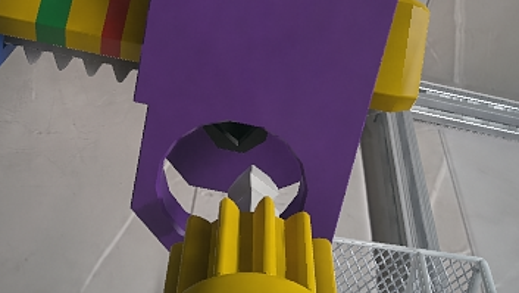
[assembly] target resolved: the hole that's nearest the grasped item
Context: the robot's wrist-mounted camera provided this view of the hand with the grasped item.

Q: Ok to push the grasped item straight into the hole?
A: No. Tilt the grasped item's tail end 5° toward the viewer, pivoting on its leading end. Move the grasped item 4.1 mm to the left and 4.1 mm away from the viewer. Then guide it straight in.

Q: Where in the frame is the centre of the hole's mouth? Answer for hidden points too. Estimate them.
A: (236, 122)

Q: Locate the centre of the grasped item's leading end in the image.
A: (253, 177)

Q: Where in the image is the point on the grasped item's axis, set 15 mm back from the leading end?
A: (252, 230)

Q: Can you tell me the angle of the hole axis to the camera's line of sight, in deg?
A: 27

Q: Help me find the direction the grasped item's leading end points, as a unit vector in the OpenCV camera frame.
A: [0.05, -0.39, 0.92]

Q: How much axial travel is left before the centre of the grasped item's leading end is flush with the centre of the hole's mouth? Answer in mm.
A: 30.0 mm

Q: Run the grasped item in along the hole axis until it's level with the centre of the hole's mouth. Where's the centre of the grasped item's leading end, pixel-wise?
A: (255, 107)
